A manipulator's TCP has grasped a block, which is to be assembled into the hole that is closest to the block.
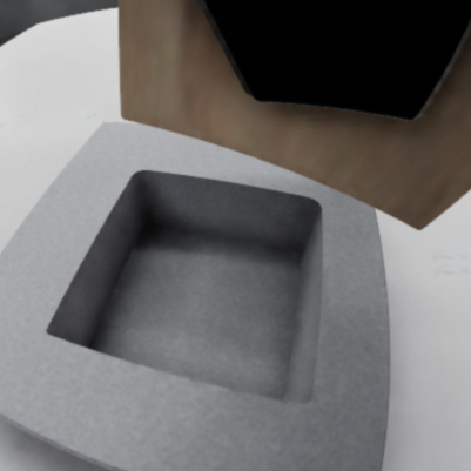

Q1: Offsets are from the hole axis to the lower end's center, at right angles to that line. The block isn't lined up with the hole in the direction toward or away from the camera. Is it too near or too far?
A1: Too far

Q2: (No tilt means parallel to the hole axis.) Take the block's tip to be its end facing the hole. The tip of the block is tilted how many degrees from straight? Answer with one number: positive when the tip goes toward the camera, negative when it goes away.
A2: -10°

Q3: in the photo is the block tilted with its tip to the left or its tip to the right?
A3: left

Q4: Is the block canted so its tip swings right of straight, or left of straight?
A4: Left

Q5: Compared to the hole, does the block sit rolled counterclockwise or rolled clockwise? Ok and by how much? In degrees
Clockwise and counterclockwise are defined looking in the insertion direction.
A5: clockwise, 1°

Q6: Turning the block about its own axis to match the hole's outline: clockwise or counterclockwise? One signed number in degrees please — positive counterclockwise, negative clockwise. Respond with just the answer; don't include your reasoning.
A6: +1

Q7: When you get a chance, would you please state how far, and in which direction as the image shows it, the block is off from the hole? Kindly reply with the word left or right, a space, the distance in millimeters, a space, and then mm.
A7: right 16.0 mm

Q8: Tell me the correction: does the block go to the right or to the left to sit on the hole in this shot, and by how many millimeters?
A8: To the left, 16.0 millimeters
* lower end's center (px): [294, 84]
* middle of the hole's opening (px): [204, 257]
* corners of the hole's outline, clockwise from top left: [136, 168], [321, 200], [310, 405], [44, 333]
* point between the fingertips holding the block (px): [326, 9]
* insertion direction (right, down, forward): [0.09, 0.59, 0.81]
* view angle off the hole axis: 37°
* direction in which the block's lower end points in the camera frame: [-0.07, 0.40, 0.91]
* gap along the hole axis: 35.2 mm
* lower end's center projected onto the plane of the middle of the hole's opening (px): [274, 197]
